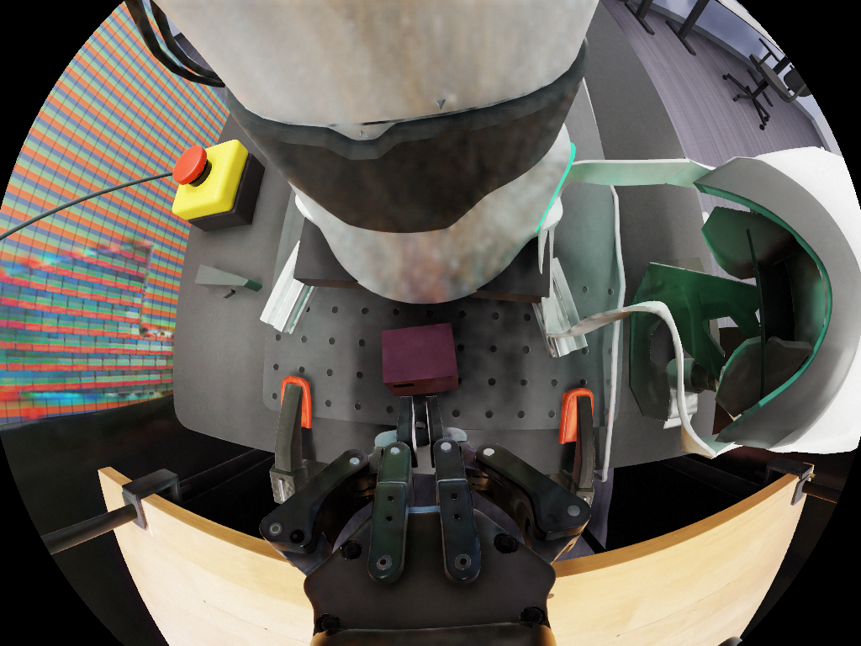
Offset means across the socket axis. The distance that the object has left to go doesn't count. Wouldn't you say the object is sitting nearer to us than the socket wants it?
Yes
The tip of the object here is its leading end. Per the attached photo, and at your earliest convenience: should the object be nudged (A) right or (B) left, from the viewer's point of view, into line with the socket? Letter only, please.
B
